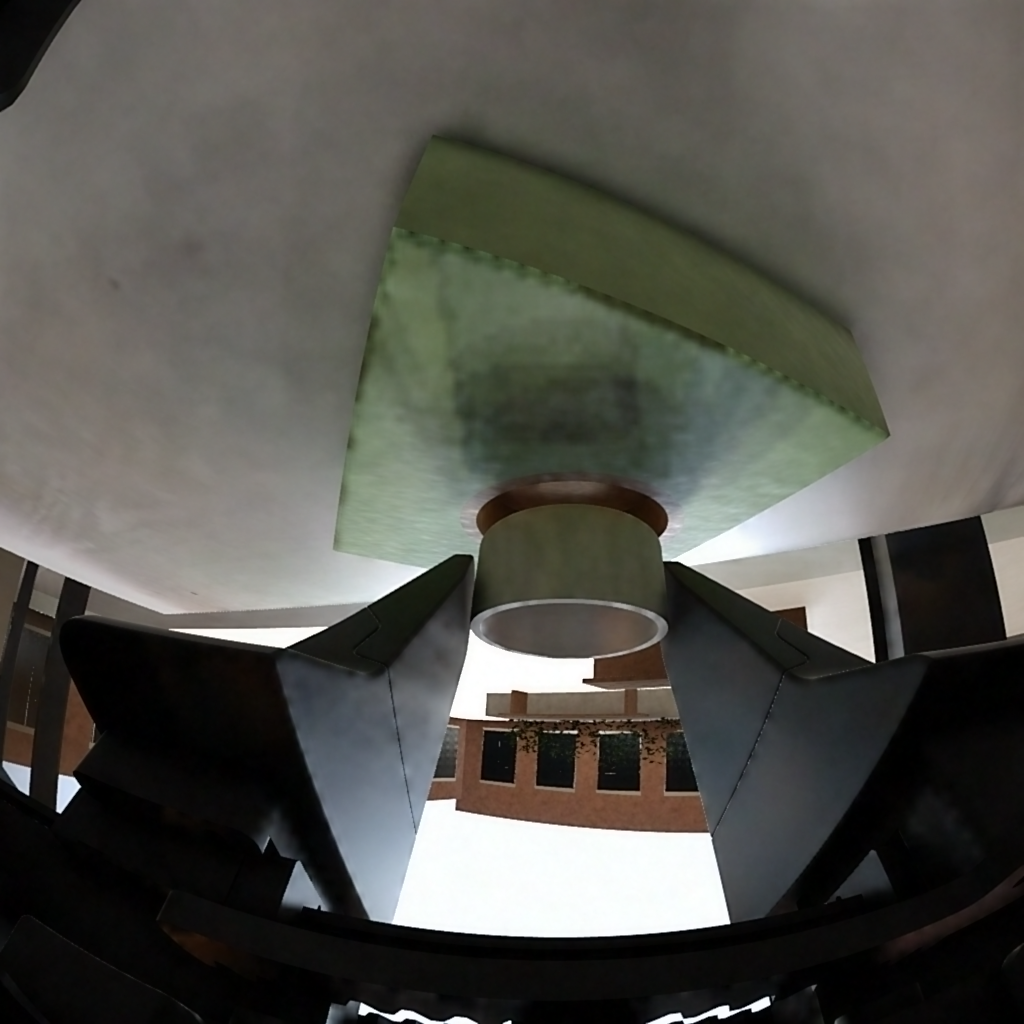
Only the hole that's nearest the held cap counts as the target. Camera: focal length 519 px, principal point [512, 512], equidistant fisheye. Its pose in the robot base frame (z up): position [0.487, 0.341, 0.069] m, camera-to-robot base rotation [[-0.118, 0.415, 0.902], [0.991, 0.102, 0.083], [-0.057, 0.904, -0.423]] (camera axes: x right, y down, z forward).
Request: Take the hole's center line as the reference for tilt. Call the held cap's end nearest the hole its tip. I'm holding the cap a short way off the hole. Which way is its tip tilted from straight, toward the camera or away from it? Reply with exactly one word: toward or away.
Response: away
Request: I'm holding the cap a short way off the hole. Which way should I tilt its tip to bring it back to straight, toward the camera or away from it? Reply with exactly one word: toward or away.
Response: toward
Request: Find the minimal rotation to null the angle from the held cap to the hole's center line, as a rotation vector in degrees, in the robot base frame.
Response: [-1, 5, 0]
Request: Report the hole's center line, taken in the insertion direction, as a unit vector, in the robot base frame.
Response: [0.00, 0.00, -1.00]
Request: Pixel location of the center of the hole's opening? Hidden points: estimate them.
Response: [572, 528]
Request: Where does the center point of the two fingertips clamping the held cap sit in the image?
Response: [557, 581]
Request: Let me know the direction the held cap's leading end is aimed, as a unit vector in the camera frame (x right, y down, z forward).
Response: [0.07, -0.86, 0.50]
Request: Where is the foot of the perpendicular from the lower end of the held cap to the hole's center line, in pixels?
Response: [572, 546]
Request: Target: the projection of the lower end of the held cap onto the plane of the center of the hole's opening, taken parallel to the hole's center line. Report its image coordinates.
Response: [571, 528]
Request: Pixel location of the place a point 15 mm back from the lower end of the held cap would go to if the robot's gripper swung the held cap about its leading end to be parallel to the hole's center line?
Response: [569, 615]
